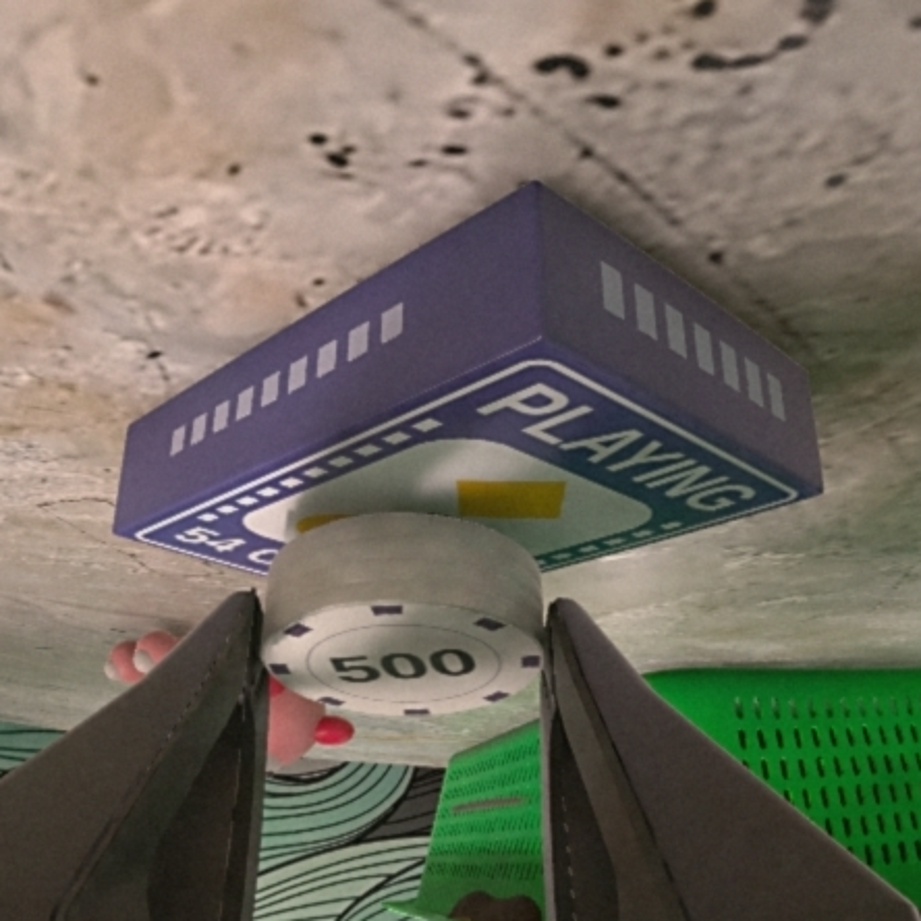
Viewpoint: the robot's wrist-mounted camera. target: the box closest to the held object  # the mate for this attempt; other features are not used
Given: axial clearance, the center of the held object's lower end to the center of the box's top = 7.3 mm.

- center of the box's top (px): (443, 521)
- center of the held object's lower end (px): (404, 583)
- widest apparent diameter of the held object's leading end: 273 px
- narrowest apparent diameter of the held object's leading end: 130 px
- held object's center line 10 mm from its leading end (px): (403, 645)
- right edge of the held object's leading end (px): (540, 584)
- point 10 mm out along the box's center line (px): (441, 589)
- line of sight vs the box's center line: 71°
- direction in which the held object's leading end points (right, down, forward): [0.02, -0.78, 0.62]
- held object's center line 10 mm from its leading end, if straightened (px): (402, 650)
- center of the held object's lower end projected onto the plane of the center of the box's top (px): (406, 537)
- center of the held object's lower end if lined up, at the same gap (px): (442, 570)

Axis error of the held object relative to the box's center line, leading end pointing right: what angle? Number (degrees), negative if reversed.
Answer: -1

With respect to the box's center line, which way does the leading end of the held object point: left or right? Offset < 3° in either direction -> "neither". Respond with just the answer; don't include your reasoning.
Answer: neither

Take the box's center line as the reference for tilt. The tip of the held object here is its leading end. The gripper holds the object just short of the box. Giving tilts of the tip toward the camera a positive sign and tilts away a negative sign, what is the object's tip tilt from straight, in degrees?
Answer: -13°

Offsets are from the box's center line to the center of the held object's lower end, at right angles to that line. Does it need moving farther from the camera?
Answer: No.
